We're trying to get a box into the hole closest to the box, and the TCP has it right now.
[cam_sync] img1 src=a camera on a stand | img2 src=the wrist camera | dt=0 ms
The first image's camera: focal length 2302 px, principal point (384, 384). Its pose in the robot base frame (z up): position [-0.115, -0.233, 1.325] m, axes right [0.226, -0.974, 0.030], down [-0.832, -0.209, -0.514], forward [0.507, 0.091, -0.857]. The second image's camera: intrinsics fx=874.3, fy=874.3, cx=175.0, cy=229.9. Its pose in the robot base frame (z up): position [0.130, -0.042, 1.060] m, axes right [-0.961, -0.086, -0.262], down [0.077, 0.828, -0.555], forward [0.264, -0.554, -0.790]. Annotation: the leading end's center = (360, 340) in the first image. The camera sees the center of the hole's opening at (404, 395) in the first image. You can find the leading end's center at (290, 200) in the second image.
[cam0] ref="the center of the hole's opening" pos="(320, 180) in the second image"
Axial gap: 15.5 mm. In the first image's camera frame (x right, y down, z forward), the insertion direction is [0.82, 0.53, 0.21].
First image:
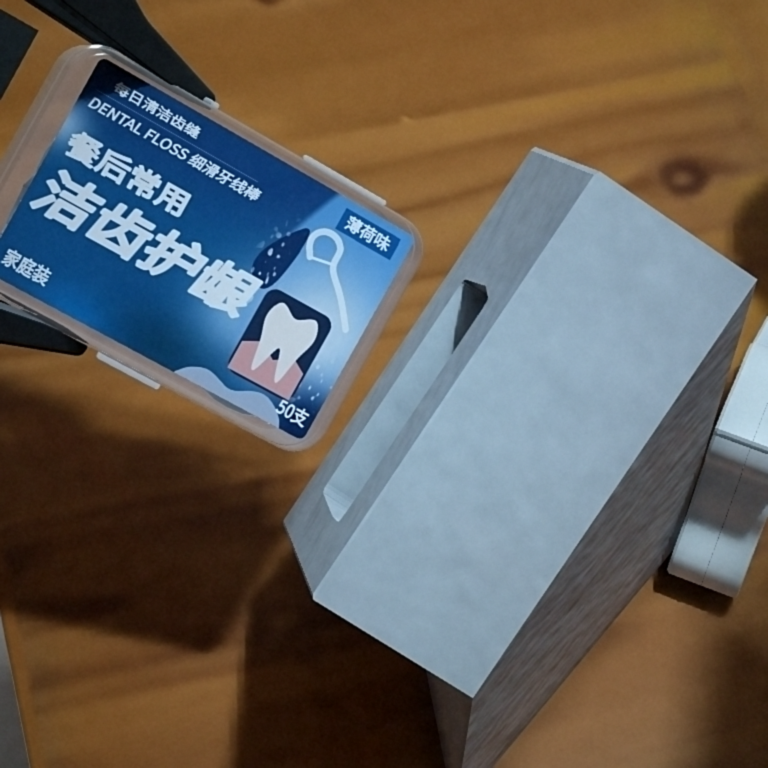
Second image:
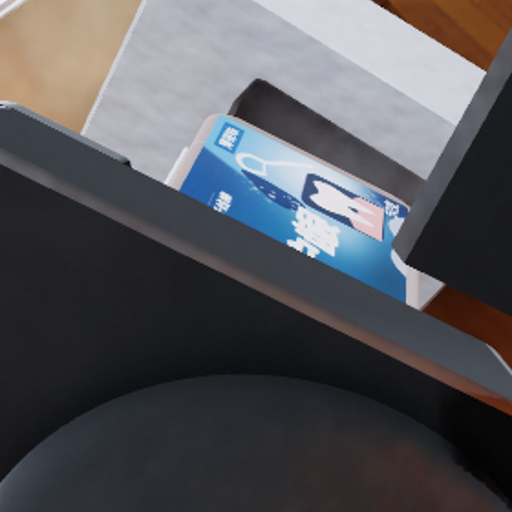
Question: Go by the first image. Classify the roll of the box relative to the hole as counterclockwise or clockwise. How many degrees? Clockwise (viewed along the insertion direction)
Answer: counterclockwise, 4 degrees

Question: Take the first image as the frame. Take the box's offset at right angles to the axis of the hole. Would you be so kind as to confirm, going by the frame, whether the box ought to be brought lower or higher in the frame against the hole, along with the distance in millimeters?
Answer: Lower, 5.2 mm

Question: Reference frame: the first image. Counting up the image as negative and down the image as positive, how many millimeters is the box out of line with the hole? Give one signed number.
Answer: -5.2 mm
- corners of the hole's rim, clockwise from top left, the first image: (467, 273), (493, 292), (337, 525), (321, 492)
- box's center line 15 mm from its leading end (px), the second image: (282, 227)
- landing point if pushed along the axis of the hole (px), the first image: (415, 376)
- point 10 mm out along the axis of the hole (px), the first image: (368, 373)
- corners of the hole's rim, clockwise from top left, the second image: (252, 72), (455, 198), (385, 279), (198, 163)
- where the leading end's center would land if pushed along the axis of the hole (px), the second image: (302, 173)
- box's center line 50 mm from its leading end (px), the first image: (172, 238)
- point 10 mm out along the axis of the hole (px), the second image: (313, 197)

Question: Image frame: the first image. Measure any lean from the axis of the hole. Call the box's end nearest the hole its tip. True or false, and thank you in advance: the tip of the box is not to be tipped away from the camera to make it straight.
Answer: True
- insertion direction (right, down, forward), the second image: [0.33, -0.51, 0.79]

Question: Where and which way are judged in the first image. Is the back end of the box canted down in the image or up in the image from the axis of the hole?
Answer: down

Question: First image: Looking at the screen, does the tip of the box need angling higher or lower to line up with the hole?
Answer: Lower
